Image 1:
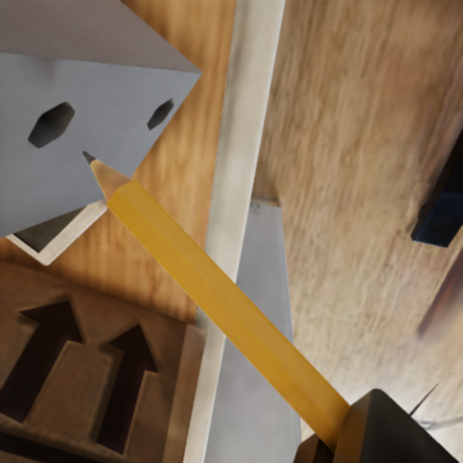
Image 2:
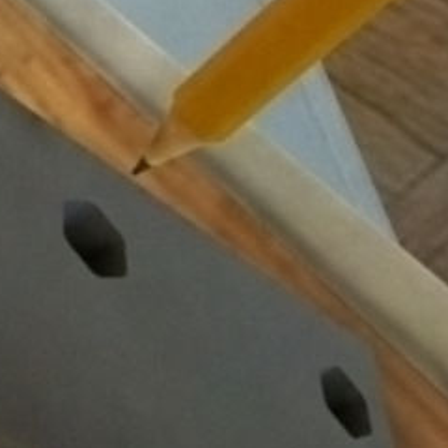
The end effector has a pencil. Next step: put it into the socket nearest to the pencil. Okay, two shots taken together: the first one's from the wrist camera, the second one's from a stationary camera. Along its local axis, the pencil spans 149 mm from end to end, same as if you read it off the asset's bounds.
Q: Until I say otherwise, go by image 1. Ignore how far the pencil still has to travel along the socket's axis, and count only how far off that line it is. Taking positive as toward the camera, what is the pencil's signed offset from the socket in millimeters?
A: +3.9 mm
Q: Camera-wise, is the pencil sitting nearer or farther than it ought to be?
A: nearer
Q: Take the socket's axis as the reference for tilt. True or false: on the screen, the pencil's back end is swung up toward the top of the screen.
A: False
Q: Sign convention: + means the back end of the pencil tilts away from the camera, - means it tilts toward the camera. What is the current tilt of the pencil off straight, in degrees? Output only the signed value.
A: -7
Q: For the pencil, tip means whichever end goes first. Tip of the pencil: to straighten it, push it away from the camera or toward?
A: Toward
